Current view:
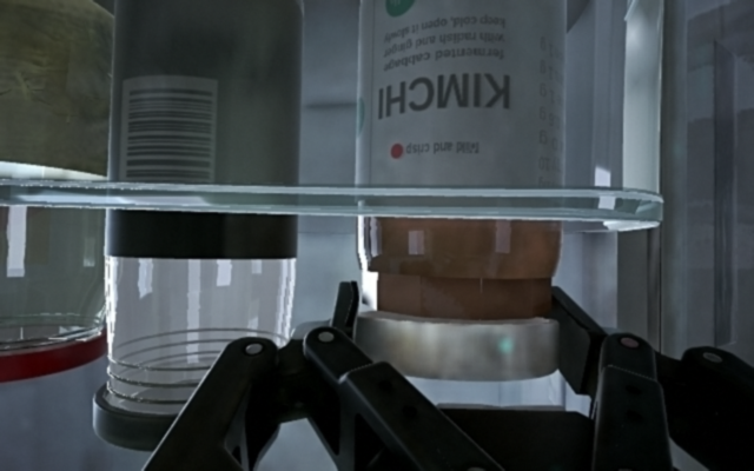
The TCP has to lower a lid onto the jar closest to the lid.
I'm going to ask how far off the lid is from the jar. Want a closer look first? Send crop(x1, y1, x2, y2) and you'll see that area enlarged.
crop(310, 130, 650, 470)
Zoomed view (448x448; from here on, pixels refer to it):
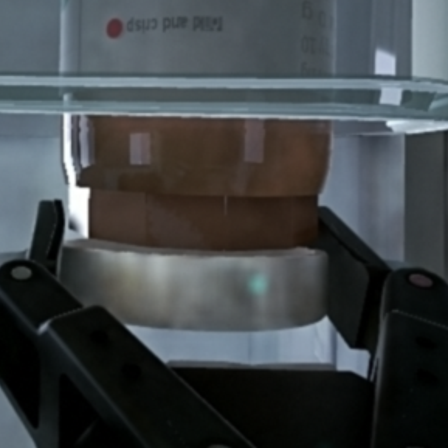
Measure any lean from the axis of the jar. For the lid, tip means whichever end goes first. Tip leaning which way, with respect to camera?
Away from the camera.
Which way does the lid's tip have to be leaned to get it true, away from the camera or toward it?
Toward
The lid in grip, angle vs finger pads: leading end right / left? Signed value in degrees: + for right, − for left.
0
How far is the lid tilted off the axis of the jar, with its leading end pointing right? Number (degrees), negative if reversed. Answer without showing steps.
-1
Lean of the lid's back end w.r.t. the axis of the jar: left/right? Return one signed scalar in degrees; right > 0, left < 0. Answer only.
+1
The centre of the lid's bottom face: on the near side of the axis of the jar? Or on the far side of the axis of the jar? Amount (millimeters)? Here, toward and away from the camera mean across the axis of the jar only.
Hard to tell from this view: probably between 9 mm to the near side and 5 mm to the far side. A closer look or another angle would help.
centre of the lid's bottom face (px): [184, 245]
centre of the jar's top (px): [187, 230]
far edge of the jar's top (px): [187, 217]
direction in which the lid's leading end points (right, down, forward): [0.03, -0.99, 0.12]
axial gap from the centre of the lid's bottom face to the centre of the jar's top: 4 mm
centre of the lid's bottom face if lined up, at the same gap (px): [187, 245]
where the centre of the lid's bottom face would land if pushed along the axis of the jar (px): [184, 230]
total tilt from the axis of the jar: 5 degrees
